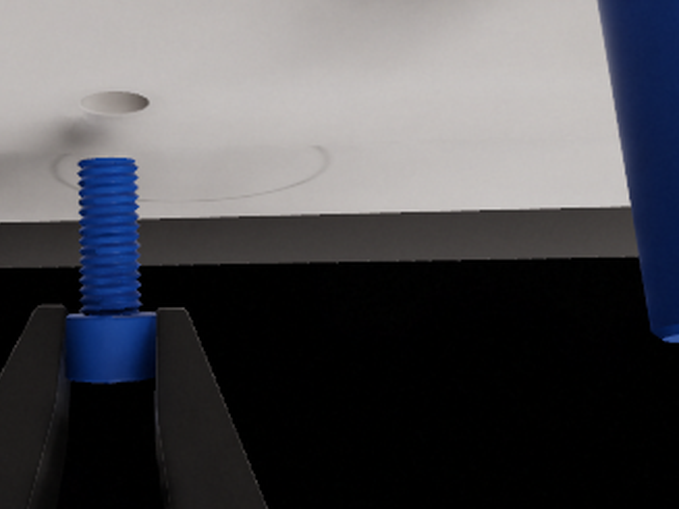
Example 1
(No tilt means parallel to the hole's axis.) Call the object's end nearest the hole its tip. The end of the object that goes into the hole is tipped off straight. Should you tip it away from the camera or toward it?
away
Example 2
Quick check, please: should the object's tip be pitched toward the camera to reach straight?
No
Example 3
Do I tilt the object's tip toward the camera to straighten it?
No.
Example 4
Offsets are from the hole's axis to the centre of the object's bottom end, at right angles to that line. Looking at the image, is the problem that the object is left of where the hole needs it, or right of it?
It's left of it.
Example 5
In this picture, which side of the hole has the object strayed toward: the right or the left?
It has strayed toward the left.
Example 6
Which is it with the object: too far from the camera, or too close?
Too far from the camera, 3 mm.
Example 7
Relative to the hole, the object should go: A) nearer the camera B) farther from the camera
A
